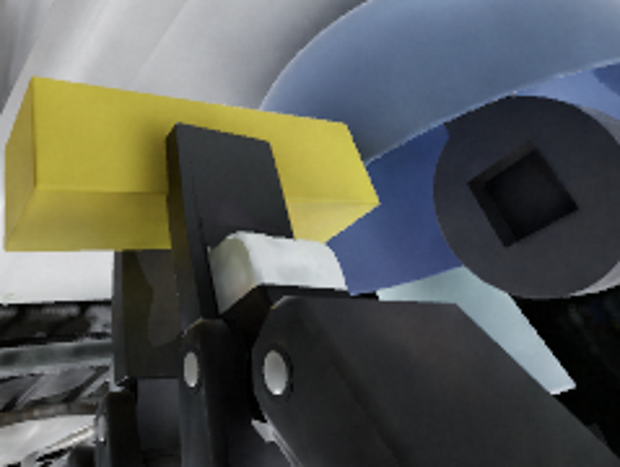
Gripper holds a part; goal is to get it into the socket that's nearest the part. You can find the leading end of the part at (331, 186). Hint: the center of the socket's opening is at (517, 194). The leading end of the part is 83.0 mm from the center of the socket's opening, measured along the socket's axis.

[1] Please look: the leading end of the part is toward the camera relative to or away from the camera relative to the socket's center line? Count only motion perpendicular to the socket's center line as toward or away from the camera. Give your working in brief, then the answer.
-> Leading end at (331, 186), socket at (517, 194)
Gap along the axis ≈ 83.0 mm
Pushed straight in, it lands at (507, 194)
Its miss has a component of 10.6 px away from the camera
Scale that way ≈ 2.86 px/mm
Offset = 10.6 / 2.86 = 3.7 mm
Final answer: Away
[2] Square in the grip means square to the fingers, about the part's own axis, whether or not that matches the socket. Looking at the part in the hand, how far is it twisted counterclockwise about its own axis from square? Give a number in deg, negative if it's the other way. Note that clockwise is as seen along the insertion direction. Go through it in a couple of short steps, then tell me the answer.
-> Across its leading end, its midline runs from (317, 149) to (347, 227)
Square in the fingers, that would run from (316, 149) to (348, 226)
So it's rolled about 2° clockwise
Final answer: -2
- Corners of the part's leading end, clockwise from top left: (291, 172), (346, 122), (381, 203), (317, 248)
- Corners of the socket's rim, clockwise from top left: (466, 182), (530, 139), (579, 208), (504, 248)
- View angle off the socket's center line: 29 degrees
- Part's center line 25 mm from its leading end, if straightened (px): (255, 183)
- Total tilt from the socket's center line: 1 degree
